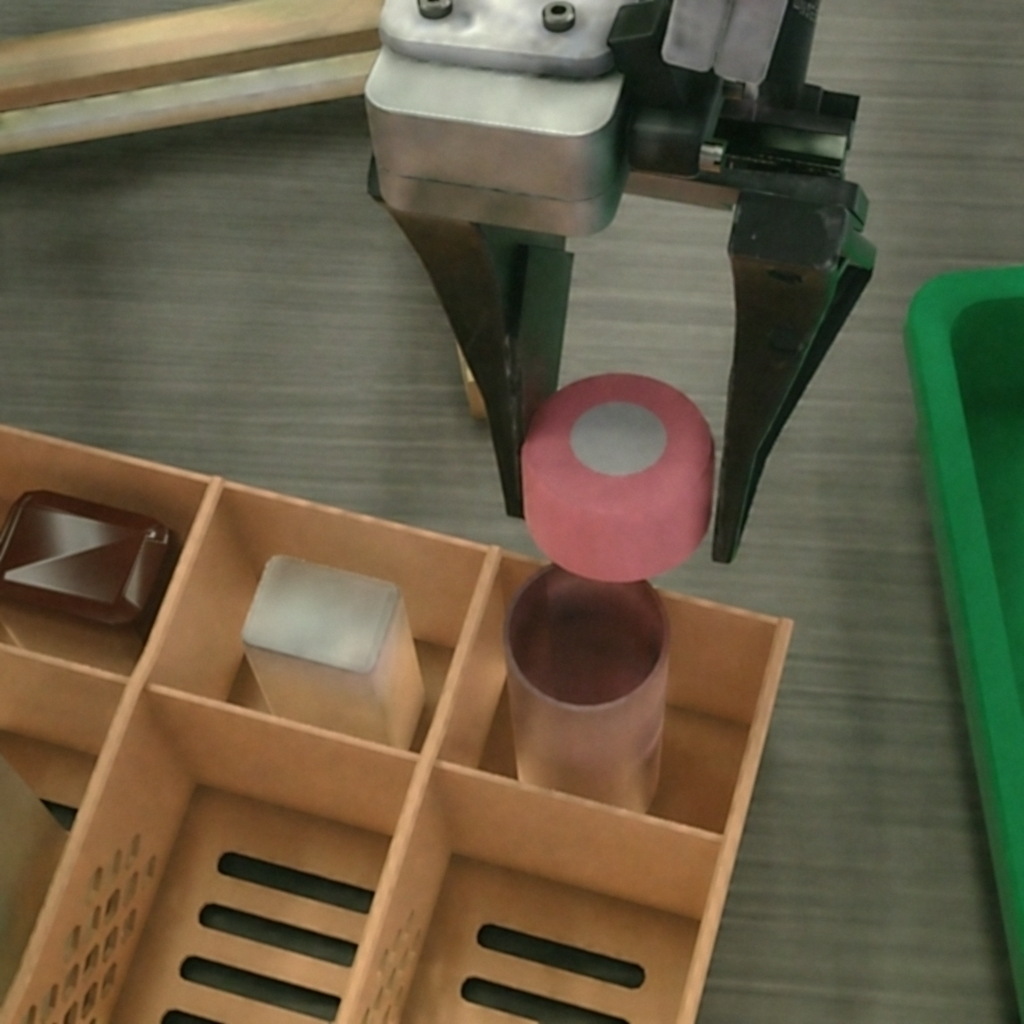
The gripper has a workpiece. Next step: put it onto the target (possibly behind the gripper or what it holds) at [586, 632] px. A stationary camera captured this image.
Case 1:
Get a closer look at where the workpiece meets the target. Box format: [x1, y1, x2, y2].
[350, 360, 860, 870]
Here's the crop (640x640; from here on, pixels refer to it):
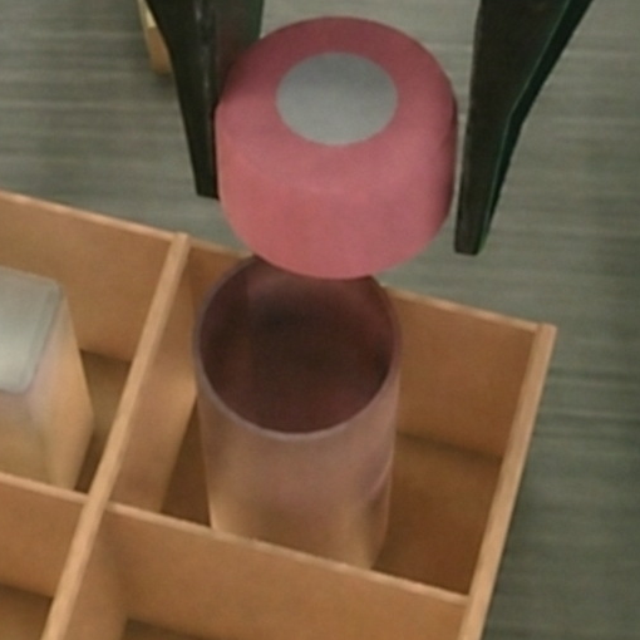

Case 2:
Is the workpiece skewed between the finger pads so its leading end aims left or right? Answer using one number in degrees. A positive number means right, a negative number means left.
0

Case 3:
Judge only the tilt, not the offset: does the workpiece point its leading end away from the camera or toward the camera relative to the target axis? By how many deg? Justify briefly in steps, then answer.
If it were straight, the workpiece would be seen about 25° from end-on
It's seen about 38° from end-on
Its back end leans 38 - 25 = 13° away from the camera, so its leading end points toward the camera
Answer: Toward, 13 degrees

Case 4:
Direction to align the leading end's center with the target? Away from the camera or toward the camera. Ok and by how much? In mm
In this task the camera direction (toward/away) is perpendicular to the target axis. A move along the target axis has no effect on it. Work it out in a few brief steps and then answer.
Leading end at (336, 183), target at (296, 342)
Gap along the axis ≈ 31.1 mm
Pushed straight on, it lands at (335, 249)
Its miss has a component of 92.3 px away from the camera
Scale that way ≈ 4.66 px/mm
Offset = 92.3 / 4.66 = 19.8 mm
Answer: Toward, 19.8 mm

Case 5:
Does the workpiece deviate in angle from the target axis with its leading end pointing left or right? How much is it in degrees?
0 degrees
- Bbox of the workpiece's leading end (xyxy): [219, 93, 454, 278]
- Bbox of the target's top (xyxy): [190, 245, 402, 442]
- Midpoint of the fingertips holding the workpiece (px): (324, 223)
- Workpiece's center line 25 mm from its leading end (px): (336, 98)
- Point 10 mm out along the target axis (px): (296, 322)
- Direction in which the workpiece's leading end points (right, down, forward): [0.04, 0.61, 0.79]
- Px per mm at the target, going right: 5.1
